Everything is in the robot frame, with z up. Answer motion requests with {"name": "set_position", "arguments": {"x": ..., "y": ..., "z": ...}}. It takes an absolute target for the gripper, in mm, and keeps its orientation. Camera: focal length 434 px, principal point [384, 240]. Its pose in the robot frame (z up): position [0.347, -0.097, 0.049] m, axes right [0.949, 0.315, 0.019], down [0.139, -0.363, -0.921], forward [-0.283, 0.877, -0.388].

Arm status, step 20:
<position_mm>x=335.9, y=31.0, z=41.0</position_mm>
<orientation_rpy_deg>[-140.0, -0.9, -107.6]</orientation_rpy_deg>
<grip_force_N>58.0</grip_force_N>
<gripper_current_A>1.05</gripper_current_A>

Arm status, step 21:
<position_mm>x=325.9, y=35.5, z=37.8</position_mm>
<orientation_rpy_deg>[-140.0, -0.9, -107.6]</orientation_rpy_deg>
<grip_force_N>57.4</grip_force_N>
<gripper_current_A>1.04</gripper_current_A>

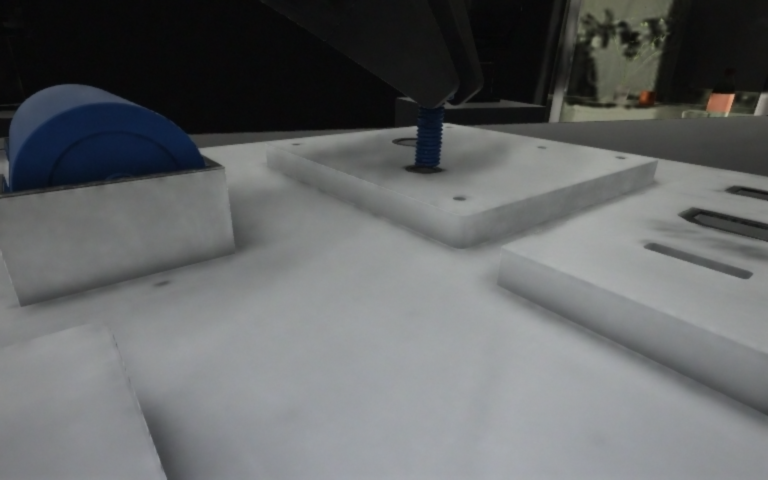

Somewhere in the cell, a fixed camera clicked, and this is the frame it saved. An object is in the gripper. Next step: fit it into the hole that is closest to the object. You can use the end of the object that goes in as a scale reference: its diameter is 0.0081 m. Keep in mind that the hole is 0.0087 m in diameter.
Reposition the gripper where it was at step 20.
{"name": "set_position", "arguments": {"x": 335.9, "y": 31.0, "z": 41.0}}
